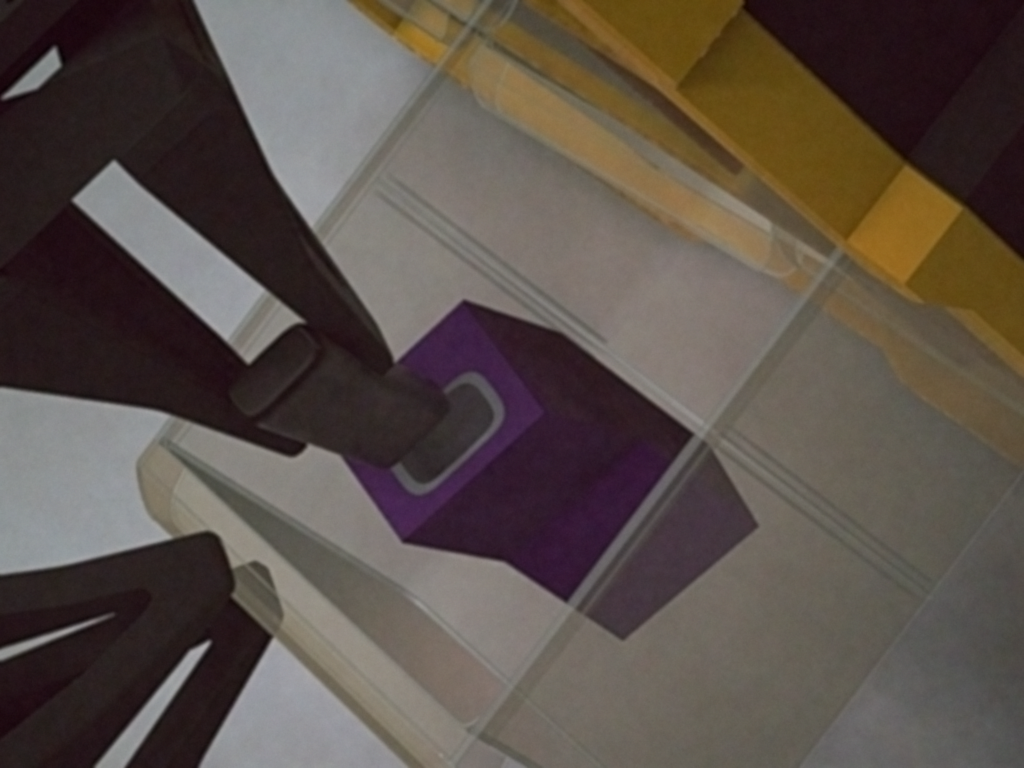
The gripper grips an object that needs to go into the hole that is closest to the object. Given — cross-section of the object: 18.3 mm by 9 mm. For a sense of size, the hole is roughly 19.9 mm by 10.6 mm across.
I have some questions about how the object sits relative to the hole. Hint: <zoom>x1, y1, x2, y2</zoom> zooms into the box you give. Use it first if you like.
<zoom>230, 270, 590, 630</zoom>
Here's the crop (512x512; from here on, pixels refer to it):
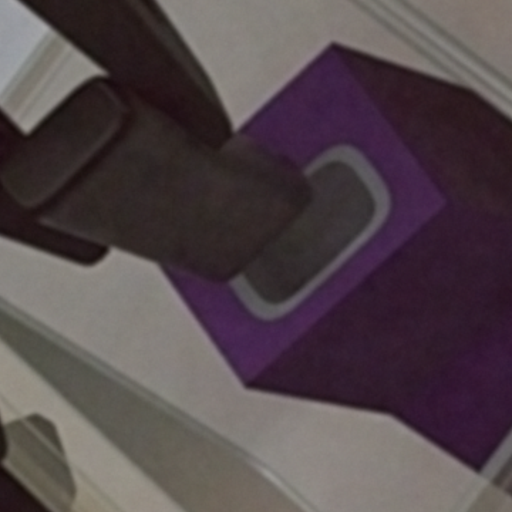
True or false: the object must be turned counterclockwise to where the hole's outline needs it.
False
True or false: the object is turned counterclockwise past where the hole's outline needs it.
True
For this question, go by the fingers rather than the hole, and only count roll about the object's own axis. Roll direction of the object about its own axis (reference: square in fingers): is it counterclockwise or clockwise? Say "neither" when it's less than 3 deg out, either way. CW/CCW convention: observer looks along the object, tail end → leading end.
neither
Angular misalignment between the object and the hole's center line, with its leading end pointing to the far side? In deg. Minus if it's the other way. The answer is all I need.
4
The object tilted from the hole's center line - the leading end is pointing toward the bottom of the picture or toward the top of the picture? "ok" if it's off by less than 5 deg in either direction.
ok
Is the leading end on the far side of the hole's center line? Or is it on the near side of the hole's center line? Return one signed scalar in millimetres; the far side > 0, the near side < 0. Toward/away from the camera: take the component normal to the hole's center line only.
4.4
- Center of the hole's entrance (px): (305, 232)
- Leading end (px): (254, 221)
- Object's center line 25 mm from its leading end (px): (176, 190)
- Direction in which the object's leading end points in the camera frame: [0.34, 0.16, 0.93]
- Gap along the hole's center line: 5.8 mm
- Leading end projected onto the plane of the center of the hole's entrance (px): (274, 226)
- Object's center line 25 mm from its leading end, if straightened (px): (160, 197)
